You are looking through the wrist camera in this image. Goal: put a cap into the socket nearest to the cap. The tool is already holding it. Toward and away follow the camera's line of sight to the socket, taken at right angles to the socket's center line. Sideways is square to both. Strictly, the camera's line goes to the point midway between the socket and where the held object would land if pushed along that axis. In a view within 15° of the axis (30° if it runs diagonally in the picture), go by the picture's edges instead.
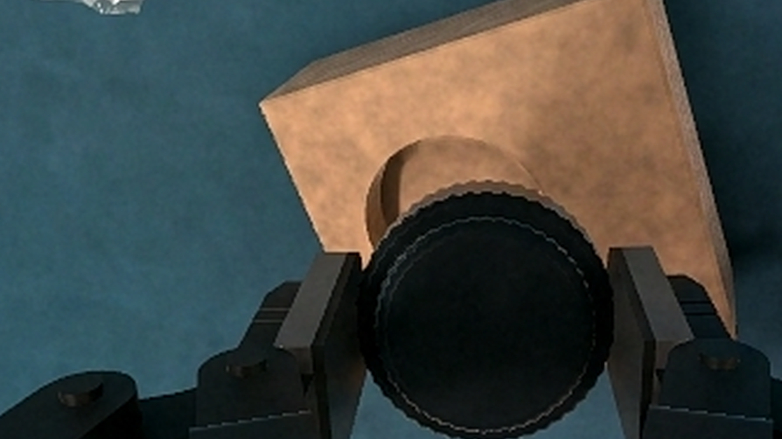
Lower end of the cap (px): (486, 298)
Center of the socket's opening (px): (456, 226)
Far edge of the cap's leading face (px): (440, 403)
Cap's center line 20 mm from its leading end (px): (486, 331)
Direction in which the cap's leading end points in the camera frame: [0.01, -0.24, 0.97]
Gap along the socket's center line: 49.2 mm
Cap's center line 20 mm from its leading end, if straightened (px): (462, 360)
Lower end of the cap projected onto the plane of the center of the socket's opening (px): (528, 190)
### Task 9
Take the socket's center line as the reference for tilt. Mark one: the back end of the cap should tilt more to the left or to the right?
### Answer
left
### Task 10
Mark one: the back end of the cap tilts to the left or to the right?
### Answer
right
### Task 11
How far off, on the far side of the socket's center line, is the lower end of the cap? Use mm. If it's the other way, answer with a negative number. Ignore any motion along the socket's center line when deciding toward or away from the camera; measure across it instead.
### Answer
-15.3
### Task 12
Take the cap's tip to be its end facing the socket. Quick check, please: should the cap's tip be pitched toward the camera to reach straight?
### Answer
Yes
